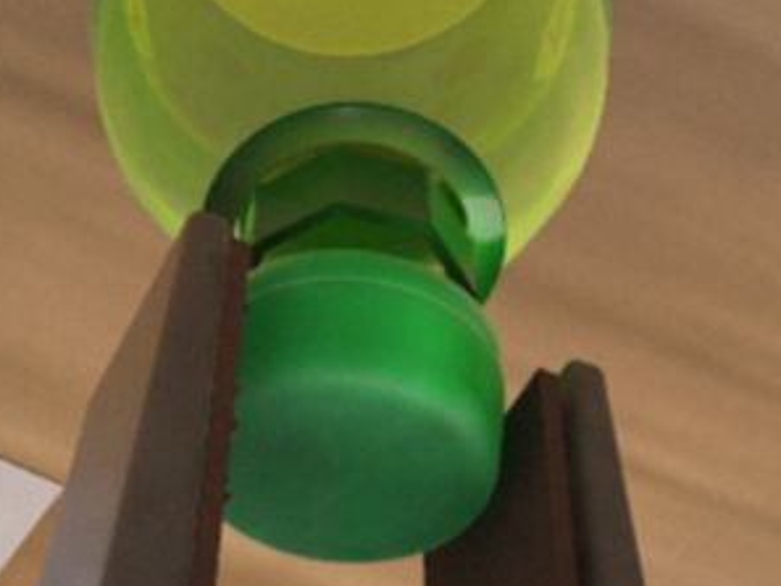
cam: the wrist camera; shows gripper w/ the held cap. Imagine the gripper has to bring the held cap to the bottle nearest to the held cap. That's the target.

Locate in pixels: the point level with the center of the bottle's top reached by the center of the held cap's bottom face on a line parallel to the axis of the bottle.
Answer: [351, 326]
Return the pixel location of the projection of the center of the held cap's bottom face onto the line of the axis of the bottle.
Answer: [353, 338]
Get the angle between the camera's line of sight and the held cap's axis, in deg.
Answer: 47.6
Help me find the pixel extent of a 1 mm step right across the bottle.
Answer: 10.1
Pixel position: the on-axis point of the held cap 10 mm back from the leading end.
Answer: [343, 433]
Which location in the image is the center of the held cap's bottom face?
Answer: [351, 355]
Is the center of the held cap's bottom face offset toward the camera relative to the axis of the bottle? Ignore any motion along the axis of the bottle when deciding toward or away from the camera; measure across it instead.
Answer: No
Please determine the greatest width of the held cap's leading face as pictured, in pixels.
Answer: 299
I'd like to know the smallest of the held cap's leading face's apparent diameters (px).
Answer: 201
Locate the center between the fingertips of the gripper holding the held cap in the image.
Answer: [344, 391]
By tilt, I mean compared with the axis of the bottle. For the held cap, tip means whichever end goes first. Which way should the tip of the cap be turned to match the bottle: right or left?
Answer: Left
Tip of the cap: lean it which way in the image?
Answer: Left
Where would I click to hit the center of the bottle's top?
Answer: [352, 309]
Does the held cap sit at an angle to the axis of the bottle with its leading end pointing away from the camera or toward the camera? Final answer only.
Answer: Toward
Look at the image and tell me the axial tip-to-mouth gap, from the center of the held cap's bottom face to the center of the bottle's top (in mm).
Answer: 5.3
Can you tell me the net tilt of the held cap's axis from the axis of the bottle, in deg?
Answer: 14.7
